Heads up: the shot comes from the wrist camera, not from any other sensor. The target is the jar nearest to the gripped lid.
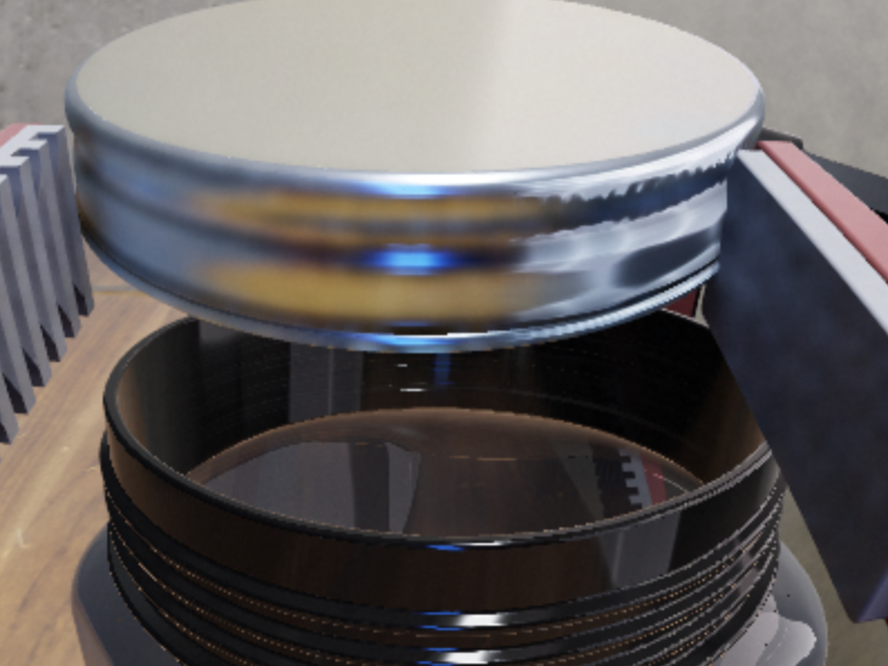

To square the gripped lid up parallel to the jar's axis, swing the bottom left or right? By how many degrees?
0°
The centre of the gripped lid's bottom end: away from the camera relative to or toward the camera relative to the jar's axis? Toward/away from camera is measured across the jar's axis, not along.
away
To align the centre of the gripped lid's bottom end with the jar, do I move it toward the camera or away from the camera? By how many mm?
toward, 14.6 mm
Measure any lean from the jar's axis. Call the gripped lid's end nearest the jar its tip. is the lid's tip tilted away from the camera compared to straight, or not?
yes
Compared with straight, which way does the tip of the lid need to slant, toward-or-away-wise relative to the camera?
Toward the camera
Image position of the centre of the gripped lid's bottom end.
(418, 167)
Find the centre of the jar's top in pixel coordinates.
(446, 361)
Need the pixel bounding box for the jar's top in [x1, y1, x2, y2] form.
[100, 278, 789, 545]
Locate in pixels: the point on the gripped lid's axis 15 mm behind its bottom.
(420, 51)
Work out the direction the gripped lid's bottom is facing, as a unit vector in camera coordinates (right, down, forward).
[-0.01, 0.91, 0.41]
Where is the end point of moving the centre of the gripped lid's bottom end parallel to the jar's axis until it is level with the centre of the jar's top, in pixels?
(417, 322)
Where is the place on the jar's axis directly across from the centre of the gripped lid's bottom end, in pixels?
(449, 182)
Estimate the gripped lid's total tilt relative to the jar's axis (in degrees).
16°
